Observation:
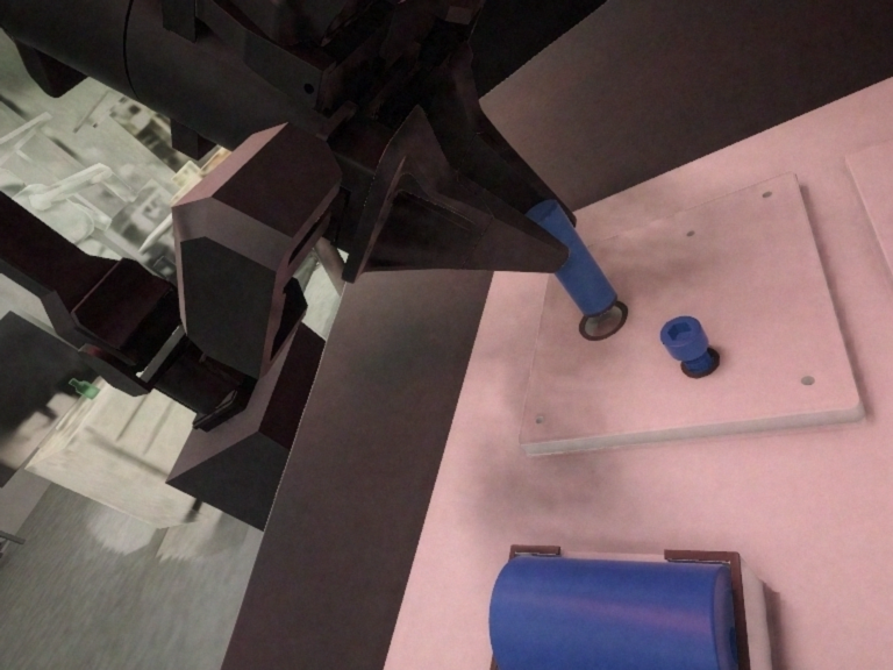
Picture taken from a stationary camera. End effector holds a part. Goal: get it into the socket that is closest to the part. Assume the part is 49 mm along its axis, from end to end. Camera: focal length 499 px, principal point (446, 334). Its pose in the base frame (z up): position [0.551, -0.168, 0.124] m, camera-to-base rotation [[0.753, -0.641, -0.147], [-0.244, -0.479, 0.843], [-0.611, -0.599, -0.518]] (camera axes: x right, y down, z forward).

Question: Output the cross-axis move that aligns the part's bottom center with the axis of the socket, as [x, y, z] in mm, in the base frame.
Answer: [-2.9, 1.3, 0.0]
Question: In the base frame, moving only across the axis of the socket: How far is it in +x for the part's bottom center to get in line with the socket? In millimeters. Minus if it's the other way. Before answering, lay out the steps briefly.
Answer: Move right ≈ -3.0 mm, along [0.99, -0.15, 0.00]
Move away from the camera ≈ 0.8 mm, along [0.15, 0.99, 0.00]
x: -3.0 × 0.99 + 0.8 × 0.15 = -2.8 mm
Answer: -2.8
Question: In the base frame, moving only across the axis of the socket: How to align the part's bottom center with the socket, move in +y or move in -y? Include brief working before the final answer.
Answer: Move right ≈ -3.0 mm, along [0.99, -0.15, 0.00]
Move away from the camera ≈ 0.8 mm, along [0.15, 0.99, 0.00]
y: -3.0 × -0.15 + 0.8 × 0.99 = 1.2 mm
Answer: +y
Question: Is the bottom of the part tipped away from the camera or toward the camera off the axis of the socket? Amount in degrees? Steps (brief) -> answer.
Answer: Bottom at (599, 303)
30 mm back along its center line: (564, 251)
If it were straight, that would be at (564, 254)
The difference has a component of 3.1 px away from the camera
At about 1.41 px/mm, that's 3.1 / 1.41 = 2.2 mm
Its rear end leans asin(2.2 / 30) = 4° that way, so its bottom points toward the camera
Answer: Toward, 4°
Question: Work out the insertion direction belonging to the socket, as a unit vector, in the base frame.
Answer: [0.00, 0.00, -1.00]
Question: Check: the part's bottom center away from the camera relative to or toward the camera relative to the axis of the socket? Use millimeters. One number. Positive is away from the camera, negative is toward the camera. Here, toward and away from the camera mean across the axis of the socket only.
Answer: -0.8
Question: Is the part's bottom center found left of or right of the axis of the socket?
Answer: Right
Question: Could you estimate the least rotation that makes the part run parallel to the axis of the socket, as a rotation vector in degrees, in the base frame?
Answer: [4, -2, 0]
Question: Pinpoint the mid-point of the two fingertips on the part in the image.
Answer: (566, 245)
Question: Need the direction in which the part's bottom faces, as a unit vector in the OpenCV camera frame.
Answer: [0.60, 0.65, 0.46]
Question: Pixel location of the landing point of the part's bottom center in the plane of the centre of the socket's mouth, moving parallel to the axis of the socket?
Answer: (609, 317)
